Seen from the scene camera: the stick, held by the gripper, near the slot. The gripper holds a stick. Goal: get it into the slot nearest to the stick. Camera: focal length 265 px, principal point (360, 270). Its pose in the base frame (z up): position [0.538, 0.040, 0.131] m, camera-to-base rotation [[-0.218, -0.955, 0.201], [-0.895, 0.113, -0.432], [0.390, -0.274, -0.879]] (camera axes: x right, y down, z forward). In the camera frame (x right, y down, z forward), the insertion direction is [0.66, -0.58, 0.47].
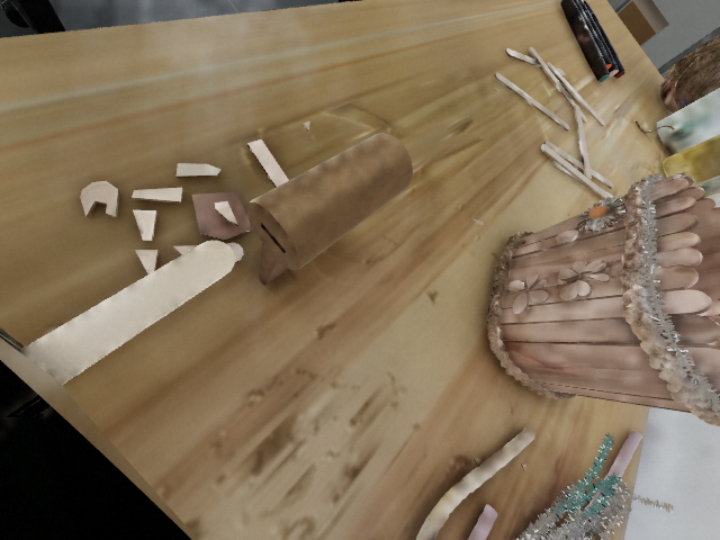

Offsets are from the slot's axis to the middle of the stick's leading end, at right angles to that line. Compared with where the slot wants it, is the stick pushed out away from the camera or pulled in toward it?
Pushed out

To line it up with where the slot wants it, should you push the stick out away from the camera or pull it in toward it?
Pull in

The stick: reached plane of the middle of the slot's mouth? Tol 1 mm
no
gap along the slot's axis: 10.7 mm
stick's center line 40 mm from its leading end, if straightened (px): (54, 356)

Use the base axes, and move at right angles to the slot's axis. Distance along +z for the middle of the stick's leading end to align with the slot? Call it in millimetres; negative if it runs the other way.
+0.9

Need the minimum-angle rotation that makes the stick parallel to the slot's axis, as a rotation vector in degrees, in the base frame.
[1, 0, 0]
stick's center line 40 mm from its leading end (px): (56, 357)
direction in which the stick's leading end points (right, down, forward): [0.66, -0.59, 0.46]
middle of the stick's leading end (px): (231, 248)

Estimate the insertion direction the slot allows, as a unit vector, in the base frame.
[0.51, -0.86, 0.00]
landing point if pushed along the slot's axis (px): (263, 229)

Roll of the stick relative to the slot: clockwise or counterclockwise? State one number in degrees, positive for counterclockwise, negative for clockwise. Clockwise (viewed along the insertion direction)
-10.4

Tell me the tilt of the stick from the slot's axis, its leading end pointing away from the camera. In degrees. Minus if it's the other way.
-0.6
